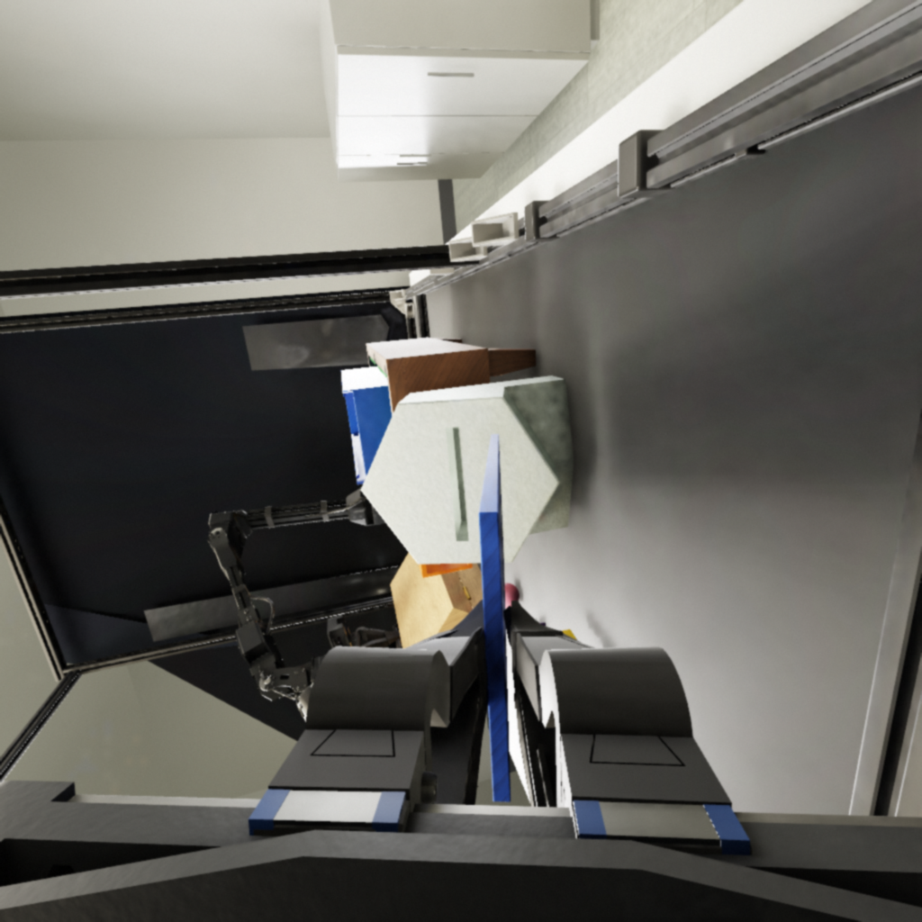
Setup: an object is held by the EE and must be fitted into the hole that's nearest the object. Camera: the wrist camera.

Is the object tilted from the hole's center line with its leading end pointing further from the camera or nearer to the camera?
Further
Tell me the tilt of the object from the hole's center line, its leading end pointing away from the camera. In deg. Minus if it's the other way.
9
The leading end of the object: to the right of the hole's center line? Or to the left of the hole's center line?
Right
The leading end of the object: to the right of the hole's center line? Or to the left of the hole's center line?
Right
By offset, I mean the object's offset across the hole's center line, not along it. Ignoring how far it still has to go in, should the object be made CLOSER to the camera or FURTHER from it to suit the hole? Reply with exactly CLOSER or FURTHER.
FURTHER
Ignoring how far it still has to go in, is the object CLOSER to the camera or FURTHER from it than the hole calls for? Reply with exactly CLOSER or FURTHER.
CLOSER
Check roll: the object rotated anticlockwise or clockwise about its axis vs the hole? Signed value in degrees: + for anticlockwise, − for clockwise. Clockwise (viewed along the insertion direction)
-1
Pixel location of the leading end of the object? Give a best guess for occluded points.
(497, 496)
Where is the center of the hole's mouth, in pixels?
(457, 486)
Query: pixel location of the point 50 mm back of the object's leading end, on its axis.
(497, 517)
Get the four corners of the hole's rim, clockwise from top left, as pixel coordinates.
(445, 427), (458, 426), (468, 541), (456, 541)
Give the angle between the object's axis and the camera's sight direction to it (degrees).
13 degrees
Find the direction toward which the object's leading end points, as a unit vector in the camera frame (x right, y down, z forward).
[0.08, -0.16, 0.98]
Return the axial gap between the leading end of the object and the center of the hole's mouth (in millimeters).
25.3 mm
